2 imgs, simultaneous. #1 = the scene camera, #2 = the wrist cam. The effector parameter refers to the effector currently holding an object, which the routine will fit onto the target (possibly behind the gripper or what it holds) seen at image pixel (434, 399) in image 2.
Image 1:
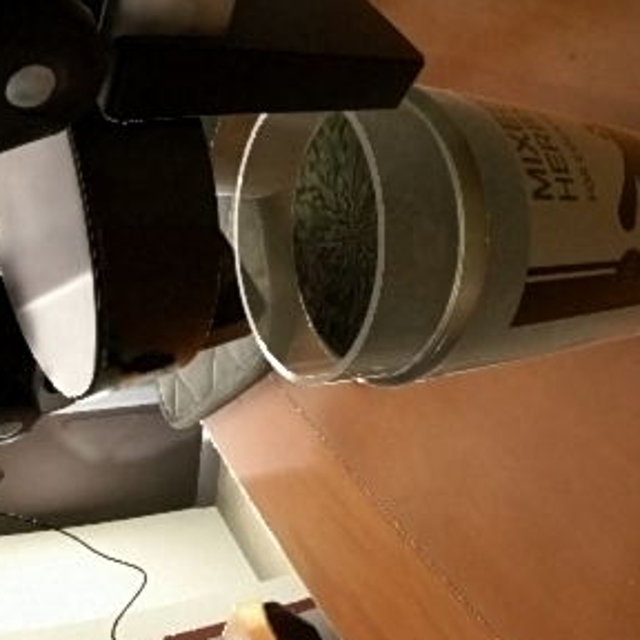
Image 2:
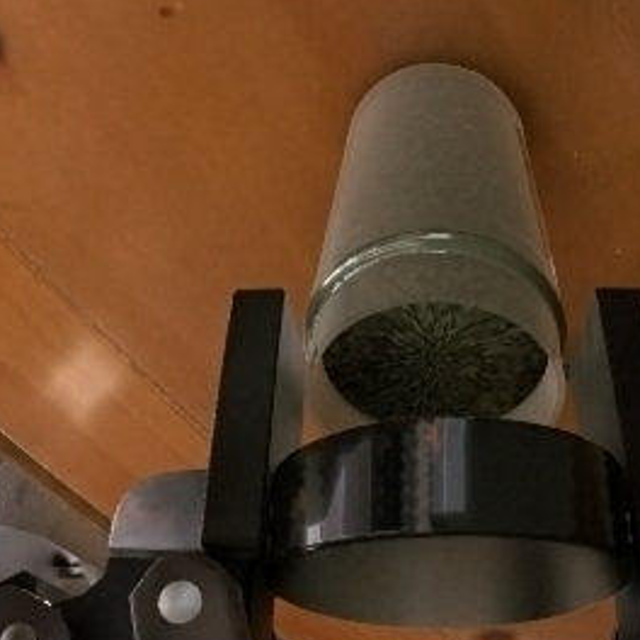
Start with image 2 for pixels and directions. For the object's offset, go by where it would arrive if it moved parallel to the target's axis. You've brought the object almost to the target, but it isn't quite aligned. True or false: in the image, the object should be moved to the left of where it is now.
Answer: True
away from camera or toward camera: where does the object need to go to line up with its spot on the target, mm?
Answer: away from camera, 5.4 mm
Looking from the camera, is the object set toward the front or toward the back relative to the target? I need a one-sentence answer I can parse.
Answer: It is set toward the front.
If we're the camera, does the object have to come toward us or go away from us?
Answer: away from us
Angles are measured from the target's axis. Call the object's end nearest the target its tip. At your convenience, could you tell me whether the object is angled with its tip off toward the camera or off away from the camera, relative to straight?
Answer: Toward
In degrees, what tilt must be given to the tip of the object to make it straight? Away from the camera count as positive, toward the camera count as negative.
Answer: +15°
